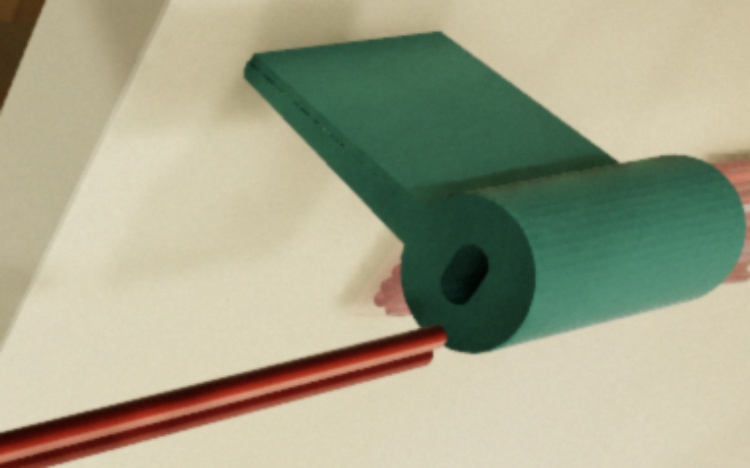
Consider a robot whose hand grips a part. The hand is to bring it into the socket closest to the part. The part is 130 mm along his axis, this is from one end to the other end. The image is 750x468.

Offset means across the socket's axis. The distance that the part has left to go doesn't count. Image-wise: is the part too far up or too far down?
Too far down

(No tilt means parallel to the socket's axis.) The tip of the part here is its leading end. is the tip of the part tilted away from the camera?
yes

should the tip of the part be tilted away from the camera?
no

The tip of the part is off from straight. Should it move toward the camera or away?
toward

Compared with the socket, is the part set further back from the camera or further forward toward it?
Further forward

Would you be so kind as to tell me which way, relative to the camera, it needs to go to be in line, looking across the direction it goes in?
Away from the camera
